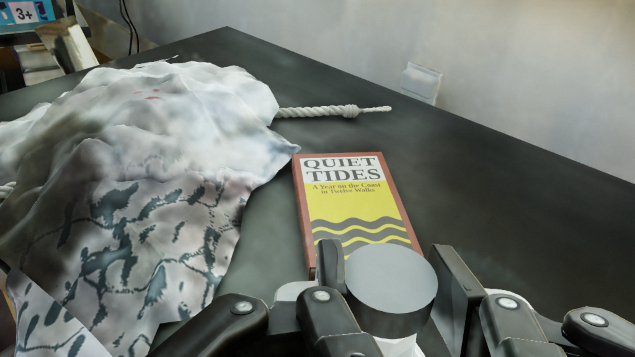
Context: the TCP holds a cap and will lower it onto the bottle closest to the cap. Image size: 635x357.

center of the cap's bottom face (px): [384, 301]
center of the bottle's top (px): [383, 313]
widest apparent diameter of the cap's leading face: 92 px
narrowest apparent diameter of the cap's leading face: 69 px
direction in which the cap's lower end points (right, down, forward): [-0.06, 0.81, 0.58]
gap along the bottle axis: 10.2 mm
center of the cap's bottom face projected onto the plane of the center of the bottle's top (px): [380, 320]
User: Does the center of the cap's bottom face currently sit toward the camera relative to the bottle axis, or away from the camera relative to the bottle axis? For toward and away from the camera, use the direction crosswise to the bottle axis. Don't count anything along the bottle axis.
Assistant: toward
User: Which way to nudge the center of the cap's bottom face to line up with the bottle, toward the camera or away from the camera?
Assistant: away
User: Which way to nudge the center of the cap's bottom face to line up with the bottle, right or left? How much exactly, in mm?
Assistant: 0.4 mm right
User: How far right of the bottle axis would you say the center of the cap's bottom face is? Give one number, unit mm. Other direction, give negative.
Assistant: -0.4
